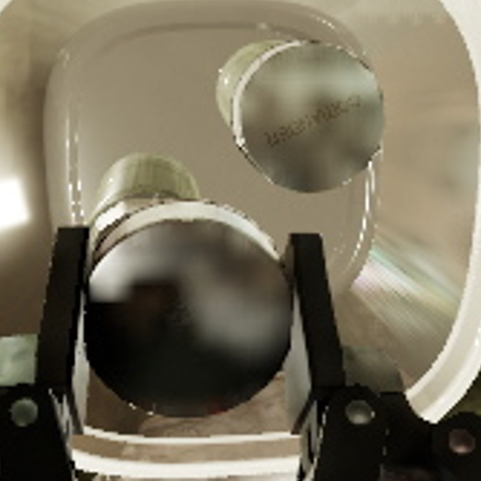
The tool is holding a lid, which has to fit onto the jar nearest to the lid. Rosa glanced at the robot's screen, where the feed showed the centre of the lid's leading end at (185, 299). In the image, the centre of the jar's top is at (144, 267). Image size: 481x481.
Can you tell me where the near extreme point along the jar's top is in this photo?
(143, 206)
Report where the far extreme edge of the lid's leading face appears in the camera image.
(185, 391)
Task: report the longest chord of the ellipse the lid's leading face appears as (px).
207
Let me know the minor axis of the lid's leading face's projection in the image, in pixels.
192
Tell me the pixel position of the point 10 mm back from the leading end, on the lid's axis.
(186, 316)
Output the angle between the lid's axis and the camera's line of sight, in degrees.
21
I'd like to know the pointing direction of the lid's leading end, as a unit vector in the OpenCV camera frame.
[-0.04, -0.35, 0.93]
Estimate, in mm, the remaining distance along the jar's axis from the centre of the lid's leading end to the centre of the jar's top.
Unclear from this far: roughly 48 to 70 mm. A closer look would settle it.
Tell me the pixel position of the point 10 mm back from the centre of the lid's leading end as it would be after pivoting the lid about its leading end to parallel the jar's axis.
(187, 318)
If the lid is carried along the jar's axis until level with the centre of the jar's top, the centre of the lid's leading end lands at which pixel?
(178, 225)
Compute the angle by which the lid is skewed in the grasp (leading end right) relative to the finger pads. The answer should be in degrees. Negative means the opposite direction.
1
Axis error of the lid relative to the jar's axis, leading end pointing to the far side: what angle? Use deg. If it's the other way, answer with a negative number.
2
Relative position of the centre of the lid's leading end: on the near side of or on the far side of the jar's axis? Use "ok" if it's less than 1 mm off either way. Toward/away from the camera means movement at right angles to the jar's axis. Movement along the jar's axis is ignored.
Near side
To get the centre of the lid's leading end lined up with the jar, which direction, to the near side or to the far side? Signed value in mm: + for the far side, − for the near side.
13.0
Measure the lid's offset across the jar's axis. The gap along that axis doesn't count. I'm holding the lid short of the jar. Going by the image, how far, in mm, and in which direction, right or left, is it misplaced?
10.4 mm, right
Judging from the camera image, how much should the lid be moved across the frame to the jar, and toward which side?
10.4 mm toward the left
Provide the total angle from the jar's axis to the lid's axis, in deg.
2
